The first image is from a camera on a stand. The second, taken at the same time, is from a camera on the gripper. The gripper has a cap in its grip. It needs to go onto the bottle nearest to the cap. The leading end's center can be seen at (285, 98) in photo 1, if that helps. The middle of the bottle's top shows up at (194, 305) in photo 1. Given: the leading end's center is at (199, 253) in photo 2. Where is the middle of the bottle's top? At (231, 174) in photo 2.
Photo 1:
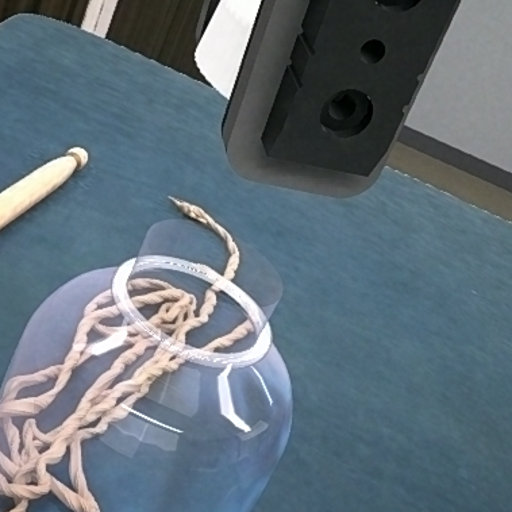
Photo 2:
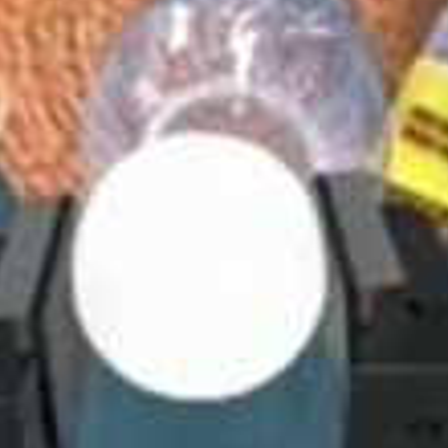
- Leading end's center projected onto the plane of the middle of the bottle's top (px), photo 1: (189, 295)
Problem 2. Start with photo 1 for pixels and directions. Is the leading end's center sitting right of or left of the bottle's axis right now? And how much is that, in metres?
0.0014 m left
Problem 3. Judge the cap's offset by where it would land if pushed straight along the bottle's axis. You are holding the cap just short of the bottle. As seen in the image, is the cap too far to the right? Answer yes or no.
No
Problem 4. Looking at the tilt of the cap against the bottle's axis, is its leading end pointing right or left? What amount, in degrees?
3° left
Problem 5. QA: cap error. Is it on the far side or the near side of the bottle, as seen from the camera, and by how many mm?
Far side, 2.4 mm
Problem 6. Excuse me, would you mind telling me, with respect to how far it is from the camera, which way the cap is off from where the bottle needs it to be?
Too far from the camera
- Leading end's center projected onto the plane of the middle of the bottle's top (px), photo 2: (214, 178)
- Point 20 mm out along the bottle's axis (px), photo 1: (240, 211)
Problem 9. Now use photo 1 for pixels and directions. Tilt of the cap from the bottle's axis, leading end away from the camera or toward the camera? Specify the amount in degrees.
2° away
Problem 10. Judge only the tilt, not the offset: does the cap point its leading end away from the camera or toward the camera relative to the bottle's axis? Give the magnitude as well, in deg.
2° away
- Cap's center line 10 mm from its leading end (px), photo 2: (199, 274)
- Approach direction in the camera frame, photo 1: [-0.37, 0.79, 0.49]
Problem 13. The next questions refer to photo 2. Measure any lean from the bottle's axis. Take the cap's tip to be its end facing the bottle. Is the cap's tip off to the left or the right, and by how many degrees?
The left, 3°
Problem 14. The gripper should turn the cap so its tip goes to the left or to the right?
So the tip goes to the right.
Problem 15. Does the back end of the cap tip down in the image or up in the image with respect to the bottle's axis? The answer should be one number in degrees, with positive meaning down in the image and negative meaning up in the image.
-2
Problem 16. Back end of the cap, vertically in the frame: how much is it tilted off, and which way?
2°, up
